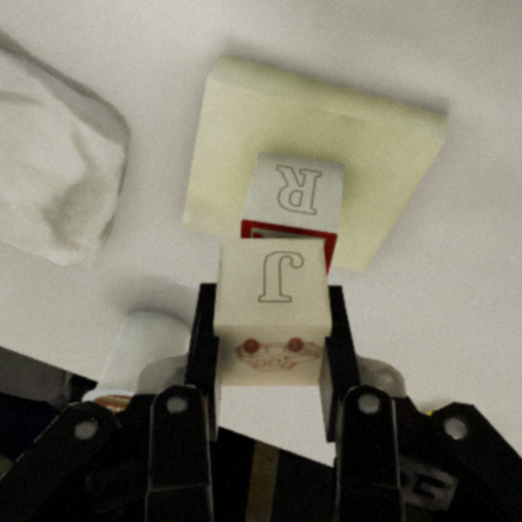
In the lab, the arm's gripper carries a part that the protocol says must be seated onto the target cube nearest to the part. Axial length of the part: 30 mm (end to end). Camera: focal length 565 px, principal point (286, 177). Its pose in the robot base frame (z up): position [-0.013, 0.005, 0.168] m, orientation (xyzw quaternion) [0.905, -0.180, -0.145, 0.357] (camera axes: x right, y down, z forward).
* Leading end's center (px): (270, 270)
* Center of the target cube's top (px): (285, 255)
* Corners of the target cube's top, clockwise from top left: (240, 218), (338, 233), (325, 289), (238, 275)
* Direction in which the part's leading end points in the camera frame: [-0.03, -0.63, 0.78]
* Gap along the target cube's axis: 6.2 mm
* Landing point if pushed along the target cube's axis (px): (273, 254)
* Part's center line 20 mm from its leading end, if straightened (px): (259, 327)
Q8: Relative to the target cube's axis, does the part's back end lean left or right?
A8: Right
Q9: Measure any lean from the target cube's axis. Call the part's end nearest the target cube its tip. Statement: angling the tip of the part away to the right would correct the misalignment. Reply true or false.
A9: true
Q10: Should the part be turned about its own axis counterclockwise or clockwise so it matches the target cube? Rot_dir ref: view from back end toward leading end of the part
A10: Clockwise
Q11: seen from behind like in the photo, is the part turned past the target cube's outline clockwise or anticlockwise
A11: anticlockwise
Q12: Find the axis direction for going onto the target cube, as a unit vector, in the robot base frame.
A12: [0.00, 0.00, -1.00]
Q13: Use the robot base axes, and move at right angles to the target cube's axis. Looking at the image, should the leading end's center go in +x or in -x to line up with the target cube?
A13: +x
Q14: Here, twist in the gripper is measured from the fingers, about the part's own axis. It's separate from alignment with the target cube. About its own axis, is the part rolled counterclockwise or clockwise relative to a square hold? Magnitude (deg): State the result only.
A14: 0°
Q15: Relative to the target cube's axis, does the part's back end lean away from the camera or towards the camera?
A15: Towards
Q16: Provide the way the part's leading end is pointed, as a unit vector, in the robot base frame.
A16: [-0.19, -0.02, -0.98]
